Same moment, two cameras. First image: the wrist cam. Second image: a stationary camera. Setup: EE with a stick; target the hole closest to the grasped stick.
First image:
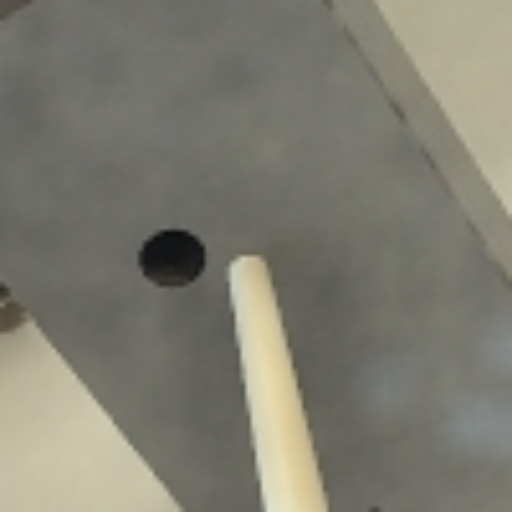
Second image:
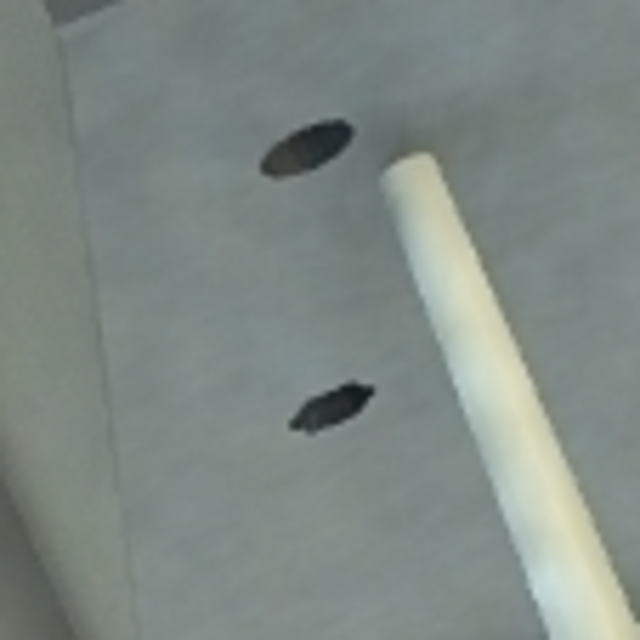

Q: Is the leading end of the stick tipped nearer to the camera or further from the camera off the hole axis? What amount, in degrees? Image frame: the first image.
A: 8 degrees nearer

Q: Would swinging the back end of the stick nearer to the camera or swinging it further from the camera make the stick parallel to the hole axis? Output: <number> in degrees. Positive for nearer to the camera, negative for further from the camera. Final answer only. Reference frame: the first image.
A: 8

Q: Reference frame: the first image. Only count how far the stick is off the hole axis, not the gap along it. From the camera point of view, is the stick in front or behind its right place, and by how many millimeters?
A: Behind, 1.2 mm

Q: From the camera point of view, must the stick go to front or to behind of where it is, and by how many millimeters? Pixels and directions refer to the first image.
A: To front, 1.2 mm
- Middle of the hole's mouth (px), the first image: [172, 258]
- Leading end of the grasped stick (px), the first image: [247, 268]
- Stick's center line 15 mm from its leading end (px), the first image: [270, 384]
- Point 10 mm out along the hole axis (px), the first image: [180, 320]
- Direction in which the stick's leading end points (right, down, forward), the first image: [-0.16, -0.61, 0.77]
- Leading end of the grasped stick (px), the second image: [403, 163]
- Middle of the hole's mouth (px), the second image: [307, 149]
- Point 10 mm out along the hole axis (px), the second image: [378, 299]
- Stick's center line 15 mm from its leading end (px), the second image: [501, 404]
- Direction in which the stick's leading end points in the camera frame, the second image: [-0.36, -0.89, 0.27]
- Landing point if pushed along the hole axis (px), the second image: [393, 142]
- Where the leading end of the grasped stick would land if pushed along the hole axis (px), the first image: [246, 259]

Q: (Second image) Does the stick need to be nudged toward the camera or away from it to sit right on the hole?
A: Toward it

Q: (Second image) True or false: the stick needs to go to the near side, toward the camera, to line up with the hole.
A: True
